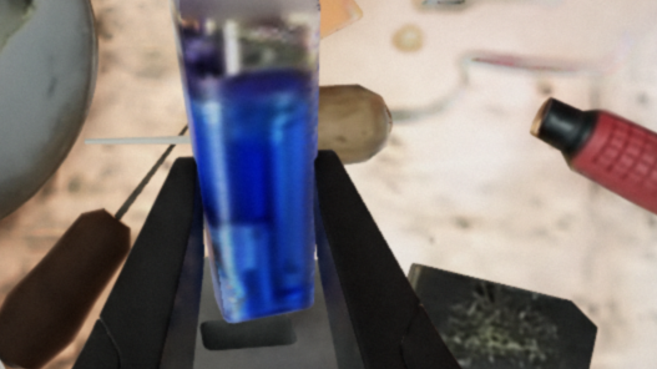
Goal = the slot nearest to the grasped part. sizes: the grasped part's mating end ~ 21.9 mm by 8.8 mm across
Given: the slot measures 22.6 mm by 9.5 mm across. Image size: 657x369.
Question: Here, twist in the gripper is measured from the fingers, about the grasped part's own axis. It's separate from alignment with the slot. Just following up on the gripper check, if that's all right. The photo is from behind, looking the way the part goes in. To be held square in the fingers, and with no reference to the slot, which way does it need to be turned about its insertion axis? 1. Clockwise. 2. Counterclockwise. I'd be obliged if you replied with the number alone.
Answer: 1
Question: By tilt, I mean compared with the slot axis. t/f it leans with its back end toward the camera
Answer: true
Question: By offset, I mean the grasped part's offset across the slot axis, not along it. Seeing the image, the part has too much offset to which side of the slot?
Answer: The right
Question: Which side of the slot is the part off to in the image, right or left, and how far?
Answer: Right, 4.5 mm
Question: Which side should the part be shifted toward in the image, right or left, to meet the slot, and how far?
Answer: Left, 4.5 mm
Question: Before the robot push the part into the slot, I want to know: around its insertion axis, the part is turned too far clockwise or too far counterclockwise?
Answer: Too far counterclockwise
